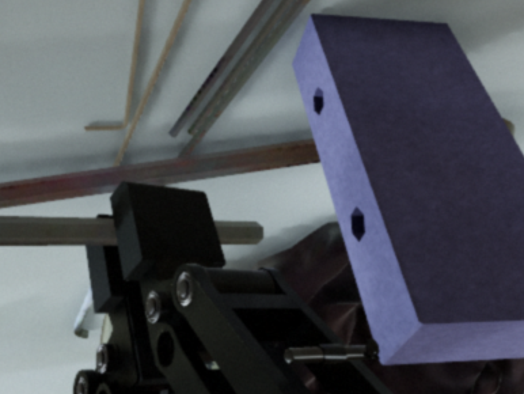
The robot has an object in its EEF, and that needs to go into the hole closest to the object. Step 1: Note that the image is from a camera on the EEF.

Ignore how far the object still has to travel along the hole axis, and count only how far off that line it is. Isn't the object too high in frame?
No

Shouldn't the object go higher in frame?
Yes

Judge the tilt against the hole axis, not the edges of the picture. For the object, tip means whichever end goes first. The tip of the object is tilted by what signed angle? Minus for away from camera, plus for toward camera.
-24.4°

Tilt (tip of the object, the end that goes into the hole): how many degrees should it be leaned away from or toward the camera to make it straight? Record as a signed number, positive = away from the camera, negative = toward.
-24.4°
